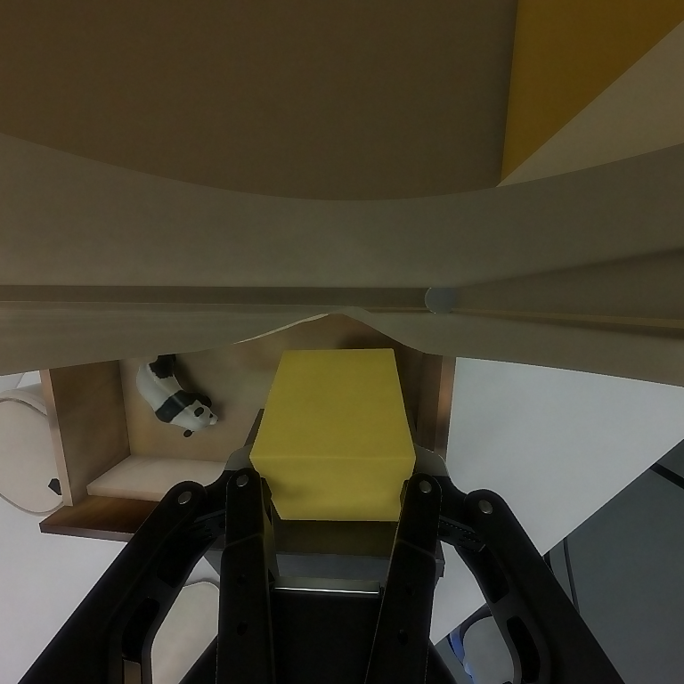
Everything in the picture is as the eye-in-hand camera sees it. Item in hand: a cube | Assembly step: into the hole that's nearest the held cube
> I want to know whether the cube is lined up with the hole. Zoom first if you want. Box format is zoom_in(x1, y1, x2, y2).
zoom_in(180, 320, 480, 620)
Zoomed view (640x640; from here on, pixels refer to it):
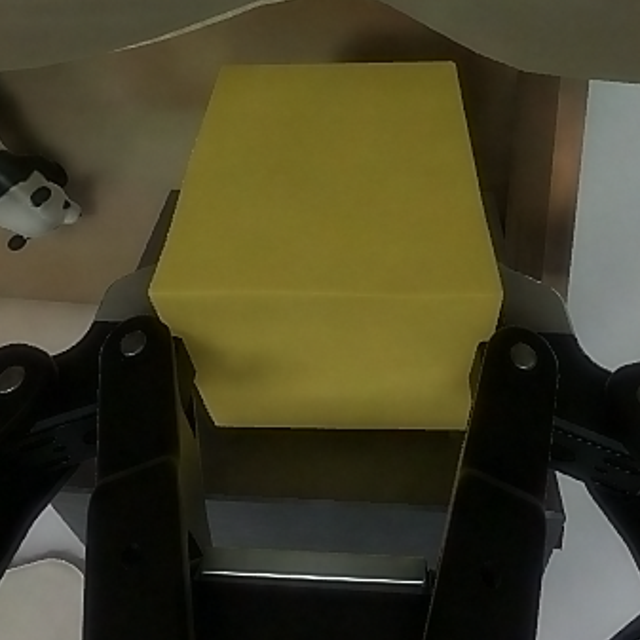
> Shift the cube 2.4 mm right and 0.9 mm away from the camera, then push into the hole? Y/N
No. That move goes the wrong way. Tilt the cube's back end 5° away from the camera, pivoting on its leading end. Shift the cube 2.4 mm left and 0.9 mm away from the camera. Then slide it straight in.
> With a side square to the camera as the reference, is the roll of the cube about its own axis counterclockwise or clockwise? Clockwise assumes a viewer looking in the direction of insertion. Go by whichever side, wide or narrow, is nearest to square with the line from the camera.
Clockwise
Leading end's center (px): (344, 302)
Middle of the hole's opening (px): (336, 306)
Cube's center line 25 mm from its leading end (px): (339, 250)
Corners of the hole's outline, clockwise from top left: (250, 216), (438, 218), (461, 438), (196, 427)
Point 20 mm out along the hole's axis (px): (331, 260)
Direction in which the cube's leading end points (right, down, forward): [0.05, 0.79, 0.61]
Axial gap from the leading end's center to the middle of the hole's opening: 2.9 mm
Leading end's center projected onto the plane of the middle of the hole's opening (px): (345, 308)
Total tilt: 5°
